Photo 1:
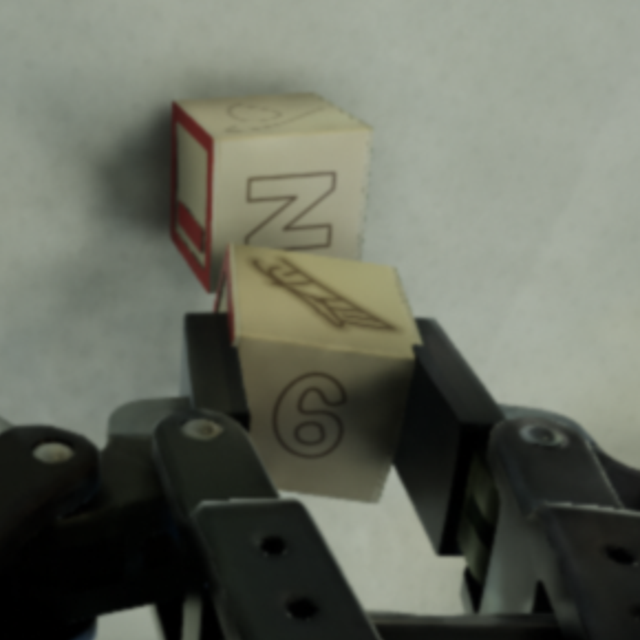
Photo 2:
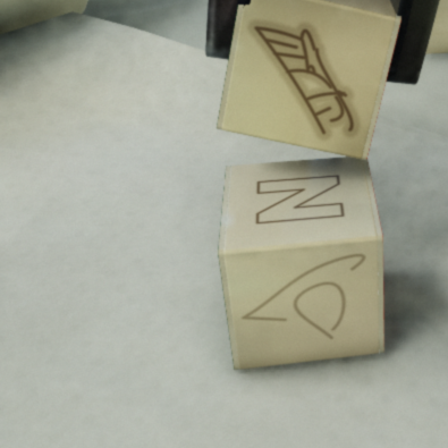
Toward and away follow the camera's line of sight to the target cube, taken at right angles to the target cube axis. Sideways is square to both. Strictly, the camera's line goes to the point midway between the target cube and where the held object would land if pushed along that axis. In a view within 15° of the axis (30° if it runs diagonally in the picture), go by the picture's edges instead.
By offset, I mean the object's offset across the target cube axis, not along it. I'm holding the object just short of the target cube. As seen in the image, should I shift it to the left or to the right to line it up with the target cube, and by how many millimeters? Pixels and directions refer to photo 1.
To the right, 13 mm

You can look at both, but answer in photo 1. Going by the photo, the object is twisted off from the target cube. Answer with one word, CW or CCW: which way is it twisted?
CW

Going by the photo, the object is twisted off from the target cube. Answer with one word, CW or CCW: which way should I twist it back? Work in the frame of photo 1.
CCW

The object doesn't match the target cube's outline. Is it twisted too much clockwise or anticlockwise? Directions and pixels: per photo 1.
clockwise

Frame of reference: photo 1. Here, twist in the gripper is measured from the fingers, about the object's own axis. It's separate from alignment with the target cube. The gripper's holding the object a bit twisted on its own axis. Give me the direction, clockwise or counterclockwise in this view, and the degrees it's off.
Clockwise, 6.1°

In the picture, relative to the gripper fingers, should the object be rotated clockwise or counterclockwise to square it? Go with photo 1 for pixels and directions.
It should be rotated counterclockwise.

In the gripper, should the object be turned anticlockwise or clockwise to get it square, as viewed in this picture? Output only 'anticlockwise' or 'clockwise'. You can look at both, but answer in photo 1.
anticlockwise

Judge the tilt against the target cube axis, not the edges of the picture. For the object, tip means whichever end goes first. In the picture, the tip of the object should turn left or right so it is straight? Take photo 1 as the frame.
left

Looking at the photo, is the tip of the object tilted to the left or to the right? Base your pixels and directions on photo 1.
To the right.

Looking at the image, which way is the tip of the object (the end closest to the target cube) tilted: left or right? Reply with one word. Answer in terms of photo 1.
right

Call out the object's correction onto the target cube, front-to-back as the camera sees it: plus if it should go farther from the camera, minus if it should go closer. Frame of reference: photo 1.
-13 mm

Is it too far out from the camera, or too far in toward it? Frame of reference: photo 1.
Too far out from the camera, 13 mm.
